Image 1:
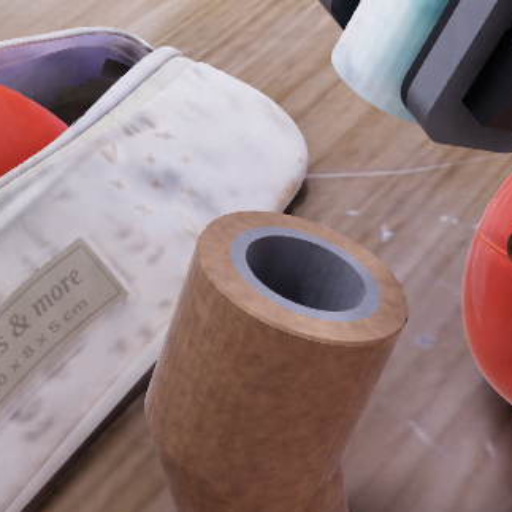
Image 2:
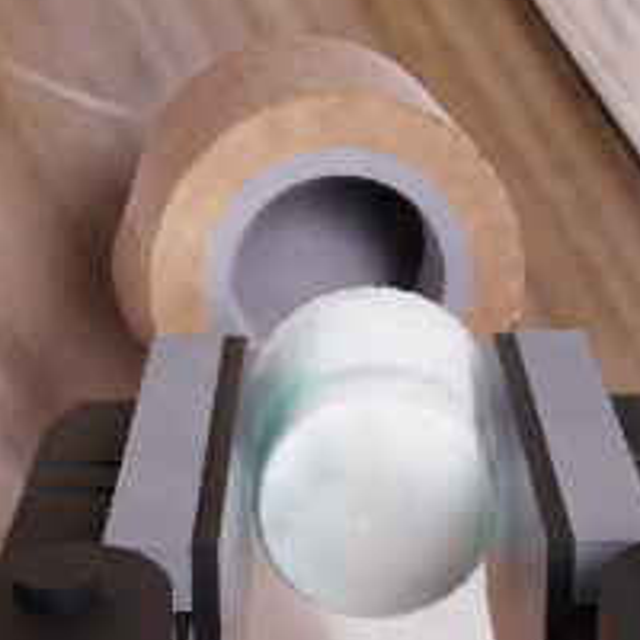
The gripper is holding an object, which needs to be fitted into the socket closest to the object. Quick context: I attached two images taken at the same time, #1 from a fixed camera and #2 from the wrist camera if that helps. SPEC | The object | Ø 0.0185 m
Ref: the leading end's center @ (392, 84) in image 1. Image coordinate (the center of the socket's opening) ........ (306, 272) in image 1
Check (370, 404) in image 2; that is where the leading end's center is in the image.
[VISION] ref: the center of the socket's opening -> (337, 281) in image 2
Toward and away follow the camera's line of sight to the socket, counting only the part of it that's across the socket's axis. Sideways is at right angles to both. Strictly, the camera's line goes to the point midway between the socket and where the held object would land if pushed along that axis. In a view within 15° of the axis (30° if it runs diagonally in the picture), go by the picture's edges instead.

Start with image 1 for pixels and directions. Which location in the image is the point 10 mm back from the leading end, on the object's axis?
(426, 21)
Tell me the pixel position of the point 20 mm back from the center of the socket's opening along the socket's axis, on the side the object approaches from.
(352, 159)
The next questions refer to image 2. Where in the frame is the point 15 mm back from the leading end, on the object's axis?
(375, 482)
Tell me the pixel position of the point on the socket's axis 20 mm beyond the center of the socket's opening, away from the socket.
(367, 348)
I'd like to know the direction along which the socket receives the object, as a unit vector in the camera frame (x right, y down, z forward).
[-0.15, -0.21, 0.97]
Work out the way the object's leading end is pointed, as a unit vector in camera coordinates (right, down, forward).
[-0.03, -0.24, 0.97]
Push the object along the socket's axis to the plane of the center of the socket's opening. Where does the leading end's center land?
(321, 285)
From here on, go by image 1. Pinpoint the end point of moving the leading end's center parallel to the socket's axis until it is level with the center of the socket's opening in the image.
(313, 278)
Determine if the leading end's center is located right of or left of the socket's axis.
Right
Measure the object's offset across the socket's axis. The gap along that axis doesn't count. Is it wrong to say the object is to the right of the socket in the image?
No
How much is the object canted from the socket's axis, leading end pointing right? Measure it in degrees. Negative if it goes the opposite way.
-5
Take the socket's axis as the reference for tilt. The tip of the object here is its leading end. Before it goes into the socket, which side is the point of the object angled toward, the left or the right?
It's angled toward the left.
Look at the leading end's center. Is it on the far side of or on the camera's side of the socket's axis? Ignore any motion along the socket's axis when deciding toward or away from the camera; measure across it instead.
Camera's side
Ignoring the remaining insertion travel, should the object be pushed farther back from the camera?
Yes.
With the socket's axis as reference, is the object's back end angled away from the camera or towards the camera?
Towards
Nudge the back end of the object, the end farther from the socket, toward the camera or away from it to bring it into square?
Away from it
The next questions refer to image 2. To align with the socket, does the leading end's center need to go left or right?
Right
